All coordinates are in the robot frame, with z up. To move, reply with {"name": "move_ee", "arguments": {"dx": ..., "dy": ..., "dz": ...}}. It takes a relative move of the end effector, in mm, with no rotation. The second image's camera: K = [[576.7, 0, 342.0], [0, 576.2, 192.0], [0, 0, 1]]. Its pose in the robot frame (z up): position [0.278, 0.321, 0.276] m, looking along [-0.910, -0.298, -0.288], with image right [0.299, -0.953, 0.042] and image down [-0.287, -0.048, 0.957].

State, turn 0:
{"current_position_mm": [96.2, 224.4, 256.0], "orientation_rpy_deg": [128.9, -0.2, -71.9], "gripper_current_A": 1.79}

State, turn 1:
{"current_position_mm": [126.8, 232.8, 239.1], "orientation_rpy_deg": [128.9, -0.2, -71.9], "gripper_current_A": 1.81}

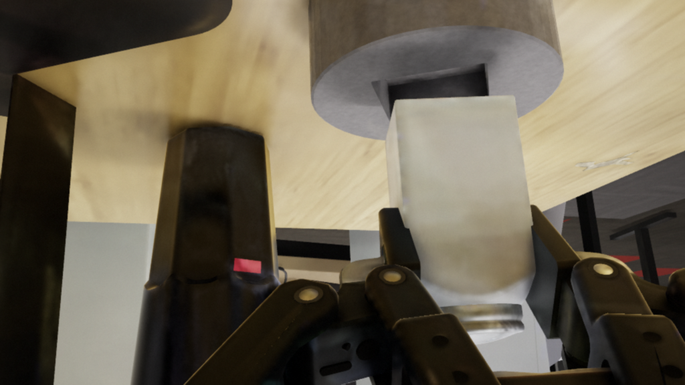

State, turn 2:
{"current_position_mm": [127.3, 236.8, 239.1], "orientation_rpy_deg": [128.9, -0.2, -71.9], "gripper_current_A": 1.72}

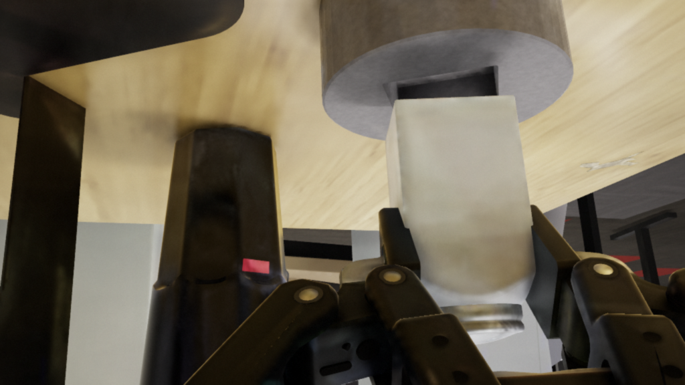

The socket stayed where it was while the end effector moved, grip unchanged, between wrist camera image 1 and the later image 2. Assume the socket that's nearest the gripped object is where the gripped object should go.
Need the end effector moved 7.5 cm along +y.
{"name": "move_ee", "arguments": {"dx": 0.0, "dy": 75.0, "dz": 0.0}}
